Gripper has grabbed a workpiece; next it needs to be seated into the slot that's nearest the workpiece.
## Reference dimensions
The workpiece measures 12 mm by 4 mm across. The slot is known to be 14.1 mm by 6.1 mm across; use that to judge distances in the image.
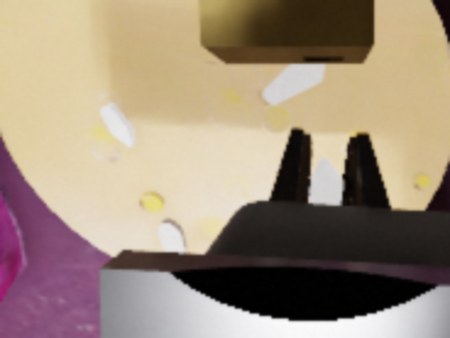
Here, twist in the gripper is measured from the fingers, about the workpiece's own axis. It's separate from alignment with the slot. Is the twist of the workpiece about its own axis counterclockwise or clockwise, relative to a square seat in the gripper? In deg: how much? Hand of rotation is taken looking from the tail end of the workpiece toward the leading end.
Hard to tell from this view: probably between 19 degrees clockwise and 14 degrees counterclockwise. A closer look or another angle would help.

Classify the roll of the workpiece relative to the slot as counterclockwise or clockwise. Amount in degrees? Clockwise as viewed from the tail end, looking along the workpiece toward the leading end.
Can't tell exactly from this view: probably between 3 degrees clockwise and 30 degrees counterclockwise. I'd look again from closer, or from another side.

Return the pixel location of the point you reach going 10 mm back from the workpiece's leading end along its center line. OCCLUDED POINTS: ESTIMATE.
(325, 186)

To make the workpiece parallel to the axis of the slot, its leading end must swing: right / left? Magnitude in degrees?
2 degrees right

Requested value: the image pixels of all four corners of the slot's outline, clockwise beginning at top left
(303, 57), (343, 57), (342, 60), (304, 61)

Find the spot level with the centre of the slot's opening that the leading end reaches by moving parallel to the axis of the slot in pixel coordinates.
(322, 53)

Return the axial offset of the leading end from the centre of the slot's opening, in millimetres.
35

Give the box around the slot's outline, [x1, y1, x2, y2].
[303, 57, 343, 61]

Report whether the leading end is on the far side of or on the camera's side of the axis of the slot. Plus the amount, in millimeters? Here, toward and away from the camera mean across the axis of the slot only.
Unclear from this view: somewhere between 15 mm to the camera's side and 3 mm to the far side. I'd look again from closer, or from another side.

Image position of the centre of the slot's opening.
(323, 59)

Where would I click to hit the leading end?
(324, 157)
